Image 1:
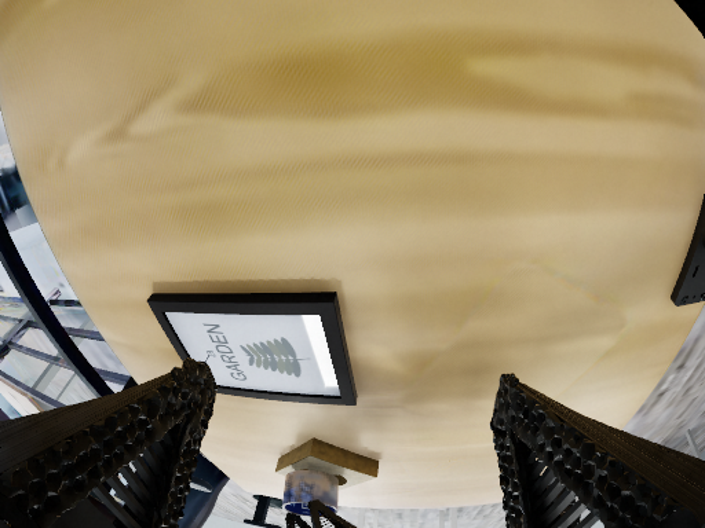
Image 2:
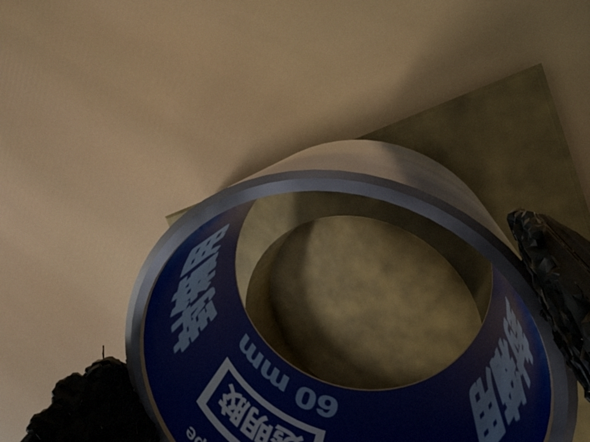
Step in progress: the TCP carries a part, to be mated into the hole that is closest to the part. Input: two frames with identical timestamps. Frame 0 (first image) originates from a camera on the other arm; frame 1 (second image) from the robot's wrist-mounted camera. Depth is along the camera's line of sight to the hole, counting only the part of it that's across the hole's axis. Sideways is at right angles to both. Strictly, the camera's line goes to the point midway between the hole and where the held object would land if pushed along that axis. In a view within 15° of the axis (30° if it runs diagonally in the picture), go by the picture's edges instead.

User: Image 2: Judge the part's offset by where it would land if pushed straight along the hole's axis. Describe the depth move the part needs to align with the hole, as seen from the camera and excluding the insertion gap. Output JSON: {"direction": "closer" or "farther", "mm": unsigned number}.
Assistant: {"direction": "farther", "mm": 25}

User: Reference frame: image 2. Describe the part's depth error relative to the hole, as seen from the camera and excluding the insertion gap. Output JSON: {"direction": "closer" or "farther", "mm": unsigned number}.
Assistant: {"direction": "closer", "mm": 25}

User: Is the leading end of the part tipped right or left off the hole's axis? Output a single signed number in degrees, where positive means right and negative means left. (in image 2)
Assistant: -8

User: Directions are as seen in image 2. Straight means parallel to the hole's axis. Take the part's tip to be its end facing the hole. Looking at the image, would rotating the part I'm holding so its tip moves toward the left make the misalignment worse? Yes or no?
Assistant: Yes
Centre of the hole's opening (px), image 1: [321, 478]
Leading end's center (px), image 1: [311, 480]
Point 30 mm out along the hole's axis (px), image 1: [318, 494]
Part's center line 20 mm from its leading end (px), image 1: [311, 491]
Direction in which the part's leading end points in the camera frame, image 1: [-0.01, -0.50, 0.87]
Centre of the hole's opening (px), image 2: [352, 333]
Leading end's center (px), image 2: [354, 279]
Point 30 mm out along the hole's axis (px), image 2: [325, 382]
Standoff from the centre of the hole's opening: 14 mm
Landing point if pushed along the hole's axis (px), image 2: [365, 264]
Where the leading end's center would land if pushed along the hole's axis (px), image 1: [313, 472]

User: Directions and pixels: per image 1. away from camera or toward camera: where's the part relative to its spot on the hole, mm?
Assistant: toward camera, 22 mm

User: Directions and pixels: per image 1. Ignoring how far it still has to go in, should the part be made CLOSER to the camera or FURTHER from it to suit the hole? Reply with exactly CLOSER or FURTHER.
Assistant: FURTHER
